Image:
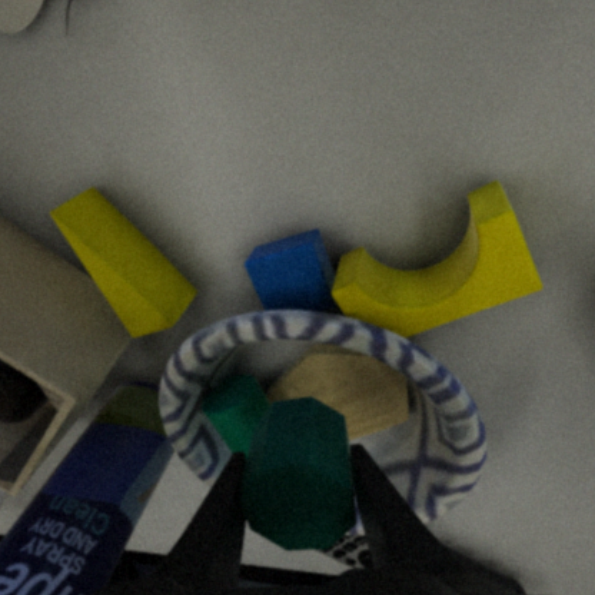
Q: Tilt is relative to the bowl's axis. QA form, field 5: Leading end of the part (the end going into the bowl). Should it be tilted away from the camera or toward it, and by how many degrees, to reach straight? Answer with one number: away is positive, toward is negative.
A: -14°
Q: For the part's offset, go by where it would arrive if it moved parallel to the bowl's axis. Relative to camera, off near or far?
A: Near
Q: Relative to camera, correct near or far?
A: Far
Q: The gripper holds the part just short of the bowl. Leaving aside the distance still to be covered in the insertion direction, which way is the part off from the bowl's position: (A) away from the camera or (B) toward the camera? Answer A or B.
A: B
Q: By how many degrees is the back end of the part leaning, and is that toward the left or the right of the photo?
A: 7°, toward the right.
